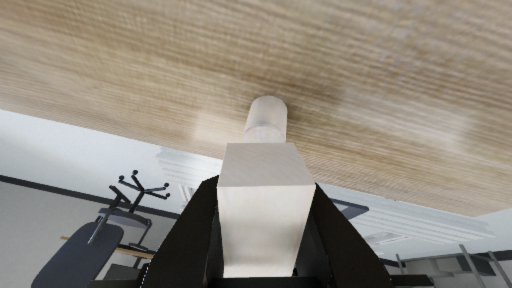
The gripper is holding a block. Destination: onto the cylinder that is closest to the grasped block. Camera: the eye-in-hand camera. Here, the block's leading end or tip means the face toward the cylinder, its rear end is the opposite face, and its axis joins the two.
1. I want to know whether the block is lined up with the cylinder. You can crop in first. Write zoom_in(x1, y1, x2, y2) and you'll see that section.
zoom_in(150, 98, 340, 288)
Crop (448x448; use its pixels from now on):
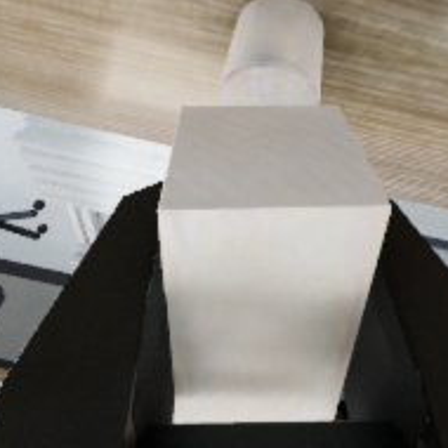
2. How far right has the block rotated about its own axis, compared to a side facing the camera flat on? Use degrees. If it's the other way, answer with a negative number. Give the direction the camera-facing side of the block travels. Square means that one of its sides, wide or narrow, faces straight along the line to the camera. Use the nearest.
6
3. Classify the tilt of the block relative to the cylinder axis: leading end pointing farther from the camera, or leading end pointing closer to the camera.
farther
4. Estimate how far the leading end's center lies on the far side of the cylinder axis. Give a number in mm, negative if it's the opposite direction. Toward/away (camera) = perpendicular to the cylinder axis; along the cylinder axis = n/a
-1
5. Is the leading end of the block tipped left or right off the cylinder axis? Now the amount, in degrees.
left, 9°
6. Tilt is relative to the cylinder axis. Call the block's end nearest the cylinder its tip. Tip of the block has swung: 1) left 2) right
1
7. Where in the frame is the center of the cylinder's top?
(268, 99)
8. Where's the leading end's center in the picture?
(252, 224)
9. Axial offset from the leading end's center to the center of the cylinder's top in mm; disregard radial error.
38 mm
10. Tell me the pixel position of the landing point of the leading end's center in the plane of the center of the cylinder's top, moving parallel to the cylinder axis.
(273, 97)
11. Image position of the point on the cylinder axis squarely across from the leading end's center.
(247, 226)
